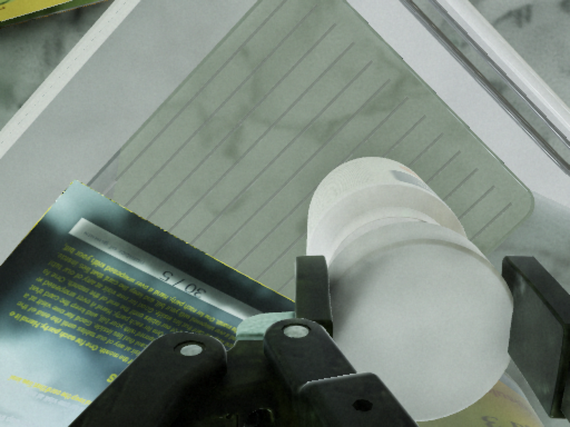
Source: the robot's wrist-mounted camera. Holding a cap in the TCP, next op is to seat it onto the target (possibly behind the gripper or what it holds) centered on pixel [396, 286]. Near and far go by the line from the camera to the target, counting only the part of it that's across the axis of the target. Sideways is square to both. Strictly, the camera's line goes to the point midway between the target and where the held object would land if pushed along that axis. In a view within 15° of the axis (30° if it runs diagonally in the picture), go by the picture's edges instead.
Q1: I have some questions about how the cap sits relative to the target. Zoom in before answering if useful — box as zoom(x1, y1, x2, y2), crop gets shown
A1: zoom(240, 140, 520, 420)
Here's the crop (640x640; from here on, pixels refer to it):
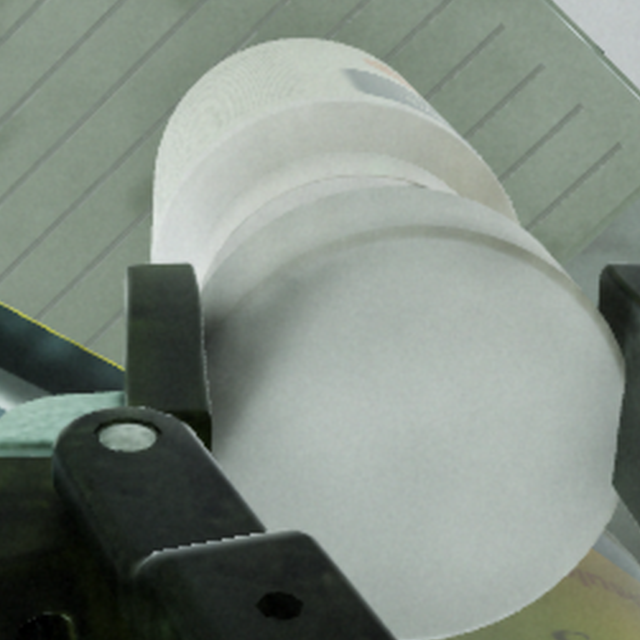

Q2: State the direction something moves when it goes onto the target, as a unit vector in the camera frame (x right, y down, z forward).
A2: [0.04, -0.20, 0.98]

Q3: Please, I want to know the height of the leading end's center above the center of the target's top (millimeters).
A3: 18.8

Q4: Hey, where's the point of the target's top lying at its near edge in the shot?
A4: (298, 184)

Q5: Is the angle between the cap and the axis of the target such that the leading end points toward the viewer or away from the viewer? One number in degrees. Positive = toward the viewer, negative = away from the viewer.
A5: +4

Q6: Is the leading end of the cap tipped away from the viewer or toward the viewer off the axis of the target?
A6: Toward

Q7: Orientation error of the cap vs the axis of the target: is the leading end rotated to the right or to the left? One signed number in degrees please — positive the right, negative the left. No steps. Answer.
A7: -1

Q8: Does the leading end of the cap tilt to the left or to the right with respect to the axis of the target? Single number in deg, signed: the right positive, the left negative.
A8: -1

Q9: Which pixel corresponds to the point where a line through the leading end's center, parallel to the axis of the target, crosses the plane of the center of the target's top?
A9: (360, 333)

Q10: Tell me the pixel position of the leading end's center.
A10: (381, 385)

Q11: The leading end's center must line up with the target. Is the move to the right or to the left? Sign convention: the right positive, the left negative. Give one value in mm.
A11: -0.4

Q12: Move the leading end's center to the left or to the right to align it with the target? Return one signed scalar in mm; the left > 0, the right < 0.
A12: +0.4

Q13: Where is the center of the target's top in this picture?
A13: (357, 334)

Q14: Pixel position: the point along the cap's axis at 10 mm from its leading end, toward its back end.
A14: (397, 423)
